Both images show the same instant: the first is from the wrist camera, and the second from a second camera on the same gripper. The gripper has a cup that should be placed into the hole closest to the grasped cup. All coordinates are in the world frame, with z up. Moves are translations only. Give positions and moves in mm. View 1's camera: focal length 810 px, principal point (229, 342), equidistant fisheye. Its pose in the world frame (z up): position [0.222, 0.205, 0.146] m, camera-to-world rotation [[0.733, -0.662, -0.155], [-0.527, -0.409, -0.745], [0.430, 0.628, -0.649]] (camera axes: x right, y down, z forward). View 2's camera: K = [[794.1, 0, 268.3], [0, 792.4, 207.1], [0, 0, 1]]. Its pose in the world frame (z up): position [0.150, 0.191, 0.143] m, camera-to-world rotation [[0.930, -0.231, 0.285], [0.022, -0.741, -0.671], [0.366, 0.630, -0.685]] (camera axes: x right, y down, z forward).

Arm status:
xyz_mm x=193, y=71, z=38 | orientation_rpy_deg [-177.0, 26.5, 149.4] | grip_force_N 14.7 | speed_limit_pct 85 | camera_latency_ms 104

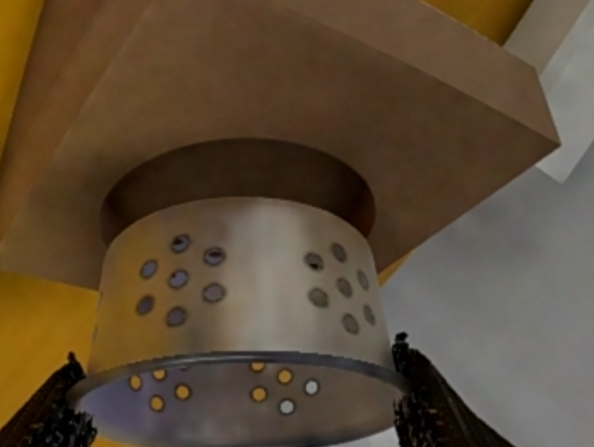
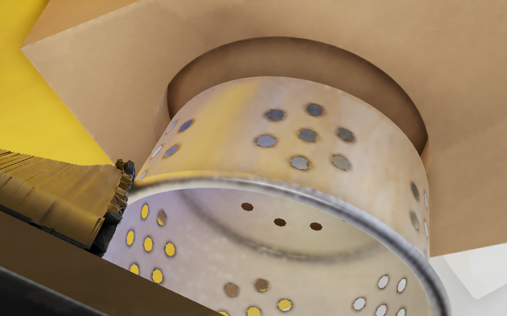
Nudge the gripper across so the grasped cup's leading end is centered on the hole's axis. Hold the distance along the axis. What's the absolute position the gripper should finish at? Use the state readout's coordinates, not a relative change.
x=191, y=65, z=36
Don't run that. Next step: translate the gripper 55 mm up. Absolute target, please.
x=193, y=71, z=93
